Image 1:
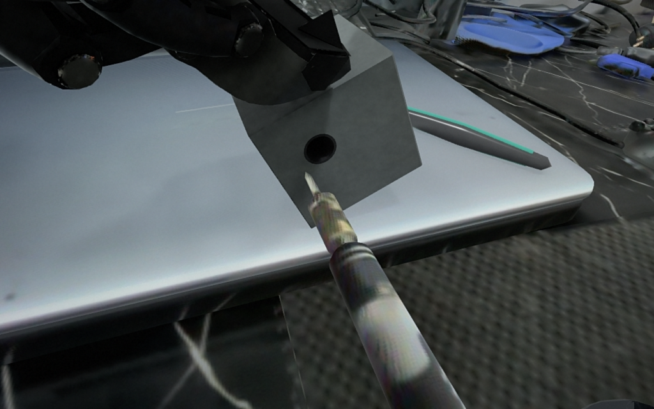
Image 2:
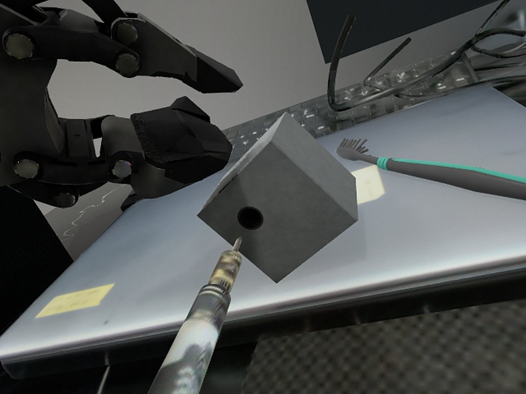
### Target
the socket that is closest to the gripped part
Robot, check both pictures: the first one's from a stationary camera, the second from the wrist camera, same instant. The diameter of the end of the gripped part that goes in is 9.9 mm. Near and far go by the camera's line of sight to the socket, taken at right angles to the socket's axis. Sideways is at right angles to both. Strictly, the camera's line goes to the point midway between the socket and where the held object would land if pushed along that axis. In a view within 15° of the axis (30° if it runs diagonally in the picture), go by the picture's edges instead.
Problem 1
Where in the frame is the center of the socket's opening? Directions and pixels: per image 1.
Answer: (320, 149)
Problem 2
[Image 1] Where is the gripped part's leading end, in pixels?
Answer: (305, 171)
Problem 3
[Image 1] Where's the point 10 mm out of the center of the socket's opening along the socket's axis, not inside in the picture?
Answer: (329, 163)
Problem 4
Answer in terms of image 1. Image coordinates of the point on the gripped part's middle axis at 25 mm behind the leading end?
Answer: (328, 215)
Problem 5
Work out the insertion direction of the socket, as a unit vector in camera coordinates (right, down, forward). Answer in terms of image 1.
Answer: [-0.35, -0.61, 0.71]
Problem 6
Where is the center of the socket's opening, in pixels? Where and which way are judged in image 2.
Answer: (250, 218)
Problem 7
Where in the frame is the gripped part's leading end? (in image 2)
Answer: (240, 236)
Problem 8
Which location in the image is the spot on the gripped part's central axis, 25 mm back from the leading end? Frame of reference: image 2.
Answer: (227, 267)
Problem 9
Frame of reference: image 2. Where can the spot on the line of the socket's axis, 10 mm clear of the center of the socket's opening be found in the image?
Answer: (245, 228)
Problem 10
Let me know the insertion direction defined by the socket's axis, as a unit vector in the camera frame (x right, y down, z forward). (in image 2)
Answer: [0.18, -0.43, 0.88]
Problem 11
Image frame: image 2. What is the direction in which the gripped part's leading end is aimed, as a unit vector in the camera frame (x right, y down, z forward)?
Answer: [0.18, -0.46, 0.87]
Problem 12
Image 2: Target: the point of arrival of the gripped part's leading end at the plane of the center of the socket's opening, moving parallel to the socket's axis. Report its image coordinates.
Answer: (242, 232)
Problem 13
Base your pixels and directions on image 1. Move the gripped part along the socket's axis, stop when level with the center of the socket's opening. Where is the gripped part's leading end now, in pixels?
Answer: (302, 166)
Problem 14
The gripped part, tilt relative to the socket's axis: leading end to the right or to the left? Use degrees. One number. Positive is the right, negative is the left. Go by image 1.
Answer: 1
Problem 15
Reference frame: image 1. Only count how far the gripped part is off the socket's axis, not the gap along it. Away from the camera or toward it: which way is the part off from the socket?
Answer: away
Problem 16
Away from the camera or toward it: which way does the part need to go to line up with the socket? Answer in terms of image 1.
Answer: toward
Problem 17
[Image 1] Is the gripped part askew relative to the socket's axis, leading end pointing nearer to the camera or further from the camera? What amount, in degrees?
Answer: Nearer, 1 deg
